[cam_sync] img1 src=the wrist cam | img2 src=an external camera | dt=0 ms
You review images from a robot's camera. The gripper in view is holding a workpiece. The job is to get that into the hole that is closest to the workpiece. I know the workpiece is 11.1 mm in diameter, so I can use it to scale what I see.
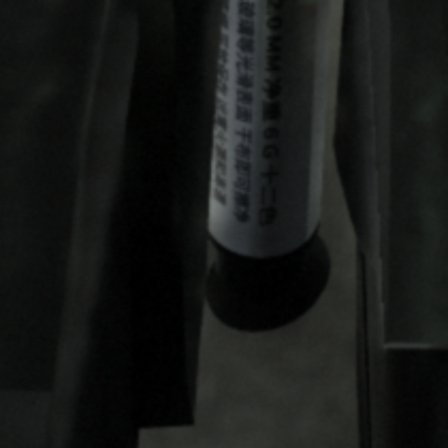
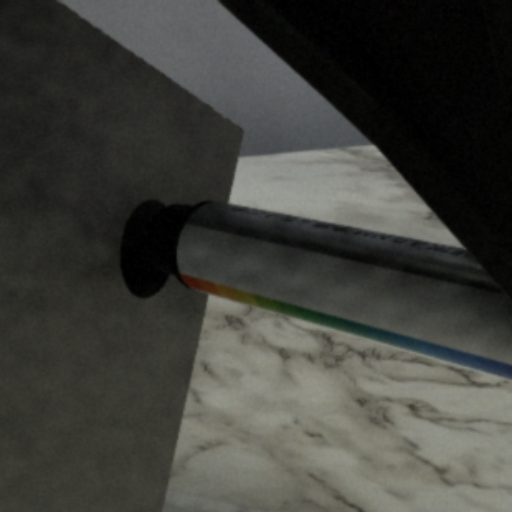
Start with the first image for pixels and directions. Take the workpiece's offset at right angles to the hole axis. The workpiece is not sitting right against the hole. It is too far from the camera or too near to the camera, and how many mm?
Too near to the camera, by 2 mm.
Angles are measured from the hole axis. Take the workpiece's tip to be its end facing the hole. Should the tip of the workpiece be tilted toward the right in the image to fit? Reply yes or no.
yes
